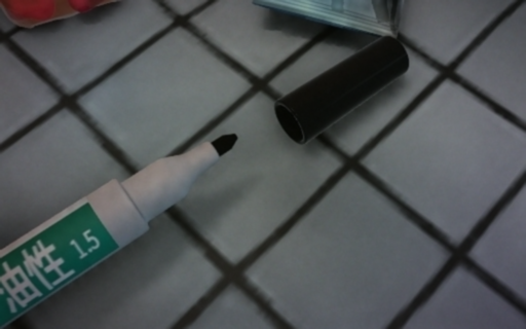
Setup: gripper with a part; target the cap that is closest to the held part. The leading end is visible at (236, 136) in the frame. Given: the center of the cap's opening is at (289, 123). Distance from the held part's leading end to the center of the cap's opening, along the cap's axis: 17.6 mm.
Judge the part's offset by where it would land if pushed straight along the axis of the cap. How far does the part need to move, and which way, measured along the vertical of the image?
5.0 mm toward the bottom
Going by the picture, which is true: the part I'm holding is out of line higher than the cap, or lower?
higher
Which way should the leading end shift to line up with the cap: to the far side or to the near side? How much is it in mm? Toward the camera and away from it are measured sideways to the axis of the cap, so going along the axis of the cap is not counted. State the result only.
Far side, 8.8 mm
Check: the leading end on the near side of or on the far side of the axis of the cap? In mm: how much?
Near side, 8.8 mm
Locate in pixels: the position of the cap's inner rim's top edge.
(277, 105)
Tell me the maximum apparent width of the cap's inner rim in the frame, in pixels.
42 px
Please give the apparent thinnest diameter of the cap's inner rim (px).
15 px
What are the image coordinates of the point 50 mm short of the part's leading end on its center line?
(64, 247)
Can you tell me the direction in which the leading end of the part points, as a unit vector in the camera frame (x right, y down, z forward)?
[0.80, -0.54, 0.25]
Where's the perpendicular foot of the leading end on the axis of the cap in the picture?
(239, 156)
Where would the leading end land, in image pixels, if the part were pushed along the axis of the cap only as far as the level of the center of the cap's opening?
(289, 101)
